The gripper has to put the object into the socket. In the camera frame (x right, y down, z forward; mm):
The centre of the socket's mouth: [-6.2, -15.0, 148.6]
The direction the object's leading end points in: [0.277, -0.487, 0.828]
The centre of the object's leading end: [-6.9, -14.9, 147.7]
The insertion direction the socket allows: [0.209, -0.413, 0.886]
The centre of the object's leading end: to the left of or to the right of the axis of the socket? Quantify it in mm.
0.6 mm left

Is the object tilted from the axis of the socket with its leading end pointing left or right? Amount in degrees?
4° right

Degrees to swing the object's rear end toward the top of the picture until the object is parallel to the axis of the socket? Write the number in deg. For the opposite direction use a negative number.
+5
